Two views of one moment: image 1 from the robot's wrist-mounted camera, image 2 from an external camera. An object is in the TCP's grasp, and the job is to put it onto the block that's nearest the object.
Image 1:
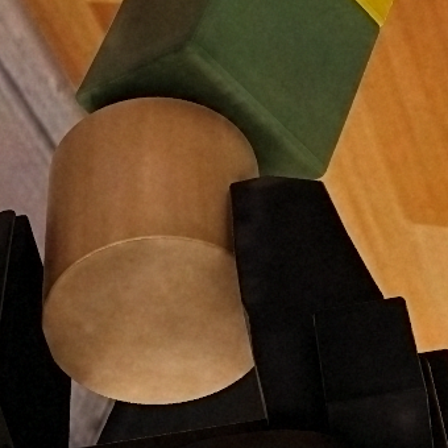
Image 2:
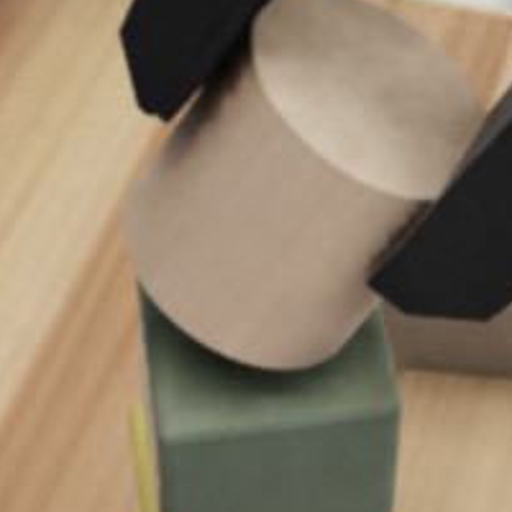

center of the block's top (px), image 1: (195,140)
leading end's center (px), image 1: (154,181)
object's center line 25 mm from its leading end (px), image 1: (158,307)
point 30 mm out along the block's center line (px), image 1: (112,319)
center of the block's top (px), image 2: (264,321)
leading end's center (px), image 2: (240,261)
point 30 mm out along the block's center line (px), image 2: (265,121)
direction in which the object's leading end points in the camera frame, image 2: [-0.53, 0.65, 0.54]
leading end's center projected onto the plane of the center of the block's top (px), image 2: (241,311)
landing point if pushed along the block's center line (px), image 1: (175,136)
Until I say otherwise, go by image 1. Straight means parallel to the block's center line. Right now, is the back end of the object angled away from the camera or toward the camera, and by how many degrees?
Toward the camera, 24 degrees
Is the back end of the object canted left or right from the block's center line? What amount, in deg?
right, 17°
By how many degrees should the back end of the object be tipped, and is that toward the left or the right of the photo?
17°, toward the left.
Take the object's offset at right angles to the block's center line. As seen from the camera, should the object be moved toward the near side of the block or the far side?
near
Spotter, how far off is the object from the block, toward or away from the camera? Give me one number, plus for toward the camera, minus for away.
-1.2 mm
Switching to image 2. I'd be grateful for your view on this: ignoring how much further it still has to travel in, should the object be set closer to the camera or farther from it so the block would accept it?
closer
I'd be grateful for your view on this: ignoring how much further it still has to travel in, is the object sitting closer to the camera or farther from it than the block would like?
farther
